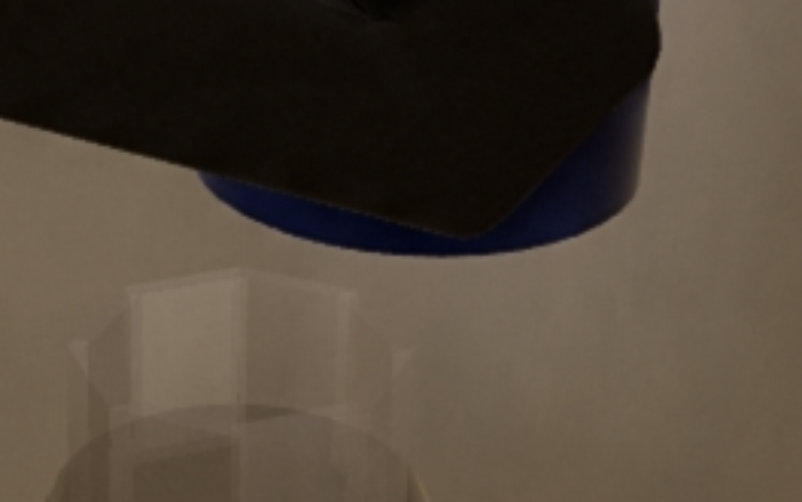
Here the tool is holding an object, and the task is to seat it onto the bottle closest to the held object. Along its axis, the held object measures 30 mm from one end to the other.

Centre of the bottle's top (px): (240, 346)
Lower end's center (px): (414, 155)
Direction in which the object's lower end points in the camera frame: [-0.01, 0.90, 0.44]
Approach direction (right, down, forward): [0.00, 0.90, 0.43]
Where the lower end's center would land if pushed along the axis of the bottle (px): (404, 333)
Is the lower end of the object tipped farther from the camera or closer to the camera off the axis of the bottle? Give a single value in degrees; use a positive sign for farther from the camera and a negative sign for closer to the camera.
+1
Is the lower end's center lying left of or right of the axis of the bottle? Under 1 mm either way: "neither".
Right
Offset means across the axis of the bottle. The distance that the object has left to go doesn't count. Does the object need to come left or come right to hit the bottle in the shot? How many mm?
Left, 10 mm
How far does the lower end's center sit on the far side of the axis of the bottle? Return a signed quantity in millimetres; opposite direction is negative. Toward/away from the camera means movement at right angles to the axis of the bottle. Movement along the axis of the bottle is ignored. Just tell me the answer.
+2
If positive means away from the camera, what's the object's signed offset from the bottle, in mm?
+2 mm
